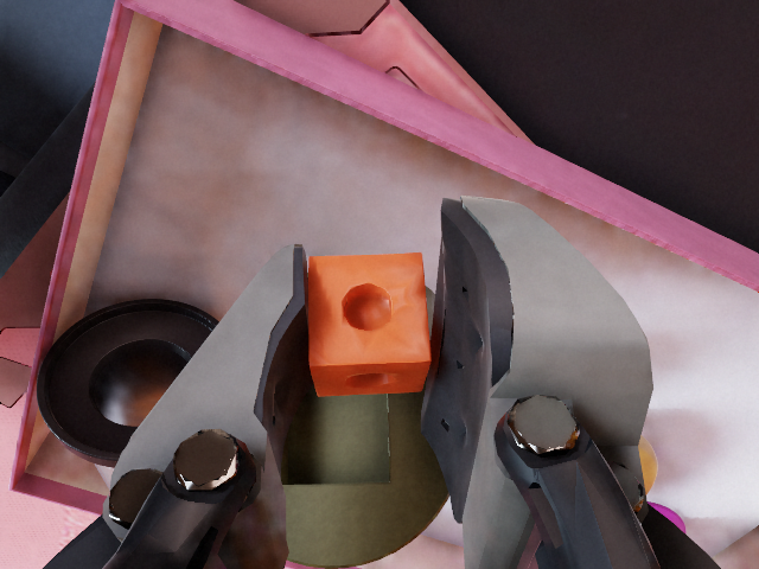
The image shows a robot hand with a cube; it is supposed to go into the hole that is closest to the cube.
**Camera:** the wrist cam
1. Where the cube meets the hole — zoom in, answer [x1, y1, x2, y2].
[130, 200, 490, 560]
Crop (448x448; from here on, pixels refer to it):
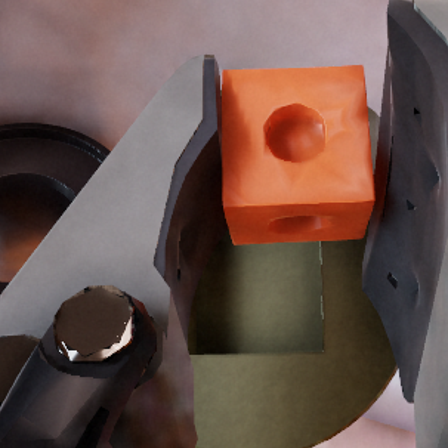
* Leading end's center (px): (295, 180)
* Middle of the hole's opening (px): (255, 283)
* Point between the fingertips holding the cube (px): (294, 69)
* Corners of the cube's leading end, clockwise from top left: (231, 123), (354, 119), (363, 239), (232, 245)
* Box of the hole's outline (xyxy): [186, 215, 323, 355]
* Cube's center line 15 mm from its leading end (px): (295, 145)
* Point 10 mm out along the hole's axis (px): (250, 276)
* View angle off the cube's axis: 19 degrees
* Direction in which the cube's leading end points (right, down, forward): [-0.02, 0.40, 0.92]
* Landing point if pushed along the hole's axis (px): (298, 208)

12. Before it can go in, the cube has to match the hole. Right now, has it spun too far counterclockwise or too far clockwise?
counterclockwise

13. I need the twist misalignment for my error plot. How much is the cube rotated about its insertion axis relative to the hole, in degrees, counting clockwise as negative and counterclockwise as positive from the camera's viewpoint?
2°

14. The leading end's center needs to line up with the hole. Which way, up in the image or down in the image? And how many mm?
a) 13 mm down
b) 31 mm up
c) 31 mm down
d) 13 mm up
a

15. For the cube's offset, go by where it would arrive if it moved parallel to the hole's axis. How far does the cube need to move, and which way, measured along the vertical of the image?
13 mm toward the bottom

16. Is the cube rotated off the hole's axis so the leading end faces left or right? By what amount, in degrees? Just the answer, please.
Left, 1 degree

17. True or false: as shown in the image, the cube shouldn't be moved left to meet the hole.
False

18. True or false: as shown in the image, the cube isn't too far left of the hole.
True

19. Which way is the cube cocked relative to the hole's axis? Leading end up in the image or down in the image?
Down

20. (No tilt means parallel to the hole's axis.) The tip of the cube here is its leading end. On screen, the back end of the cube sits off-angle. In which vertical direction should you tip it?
Down
